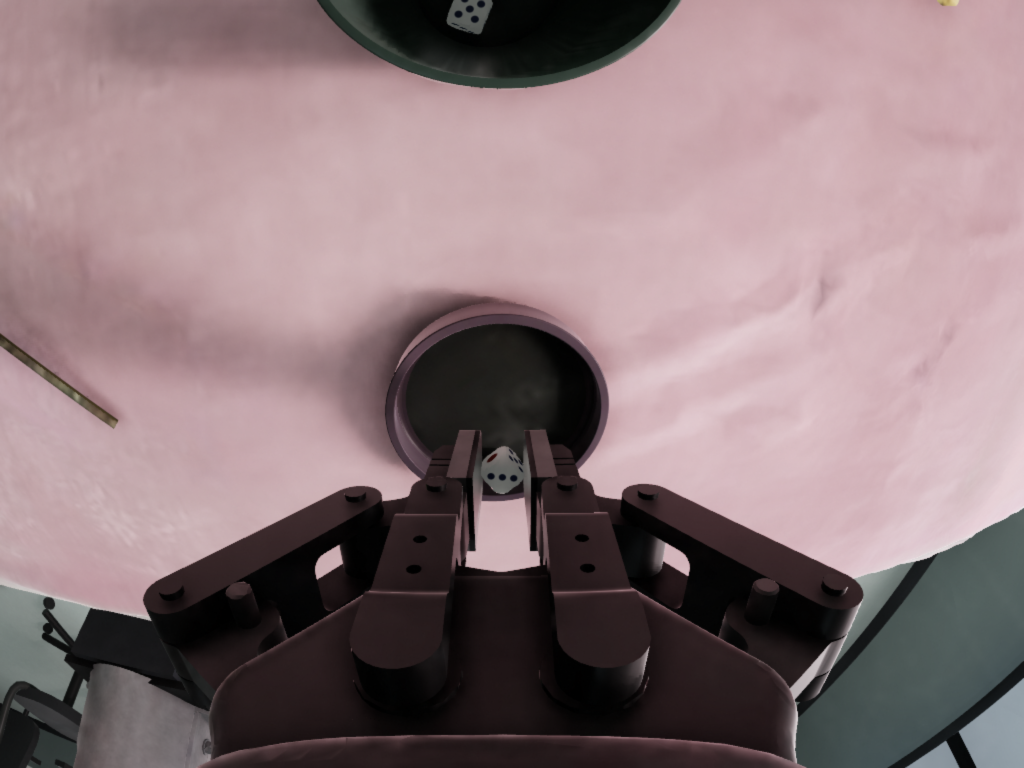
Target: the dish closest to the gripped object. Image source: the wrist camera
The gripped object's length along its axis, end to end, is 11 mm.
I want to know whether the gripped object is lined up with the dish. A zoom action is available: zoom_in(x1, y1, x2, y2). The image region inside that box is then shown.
zoom_in(290, 220, 690, 620)
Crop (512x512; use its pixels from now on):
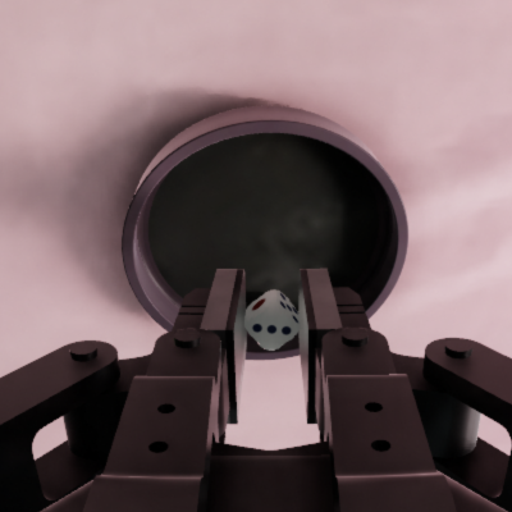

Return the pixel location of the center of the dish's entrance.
(267, 255)

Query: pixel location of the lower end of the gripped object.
(272, 311)

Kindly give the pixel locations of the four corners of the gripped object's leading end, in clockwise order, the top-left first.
(243, 307), (275, 283), (301, 314), (269, 337)

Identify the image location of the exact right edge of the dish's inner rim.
(397, 239)

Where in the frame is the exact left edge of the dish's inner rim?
(136, 270)

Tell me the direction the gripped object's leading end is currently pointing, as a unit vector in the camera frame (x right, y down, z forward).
[0.00, -0.27, 0.96]

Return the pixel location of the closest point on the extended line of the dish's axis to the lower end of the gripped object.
(273, 308)

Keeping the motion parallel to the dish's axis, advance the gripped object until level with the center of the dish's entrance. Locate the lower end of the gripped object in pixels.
(266, 258)

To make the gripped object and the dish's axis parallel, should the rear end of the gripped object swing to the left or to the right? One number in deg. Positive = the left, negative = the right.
-4

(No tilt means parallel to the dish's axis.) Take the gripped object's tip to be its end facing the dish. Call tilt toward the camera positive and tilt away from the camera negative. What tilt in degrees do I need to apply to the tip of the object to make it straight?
+16°
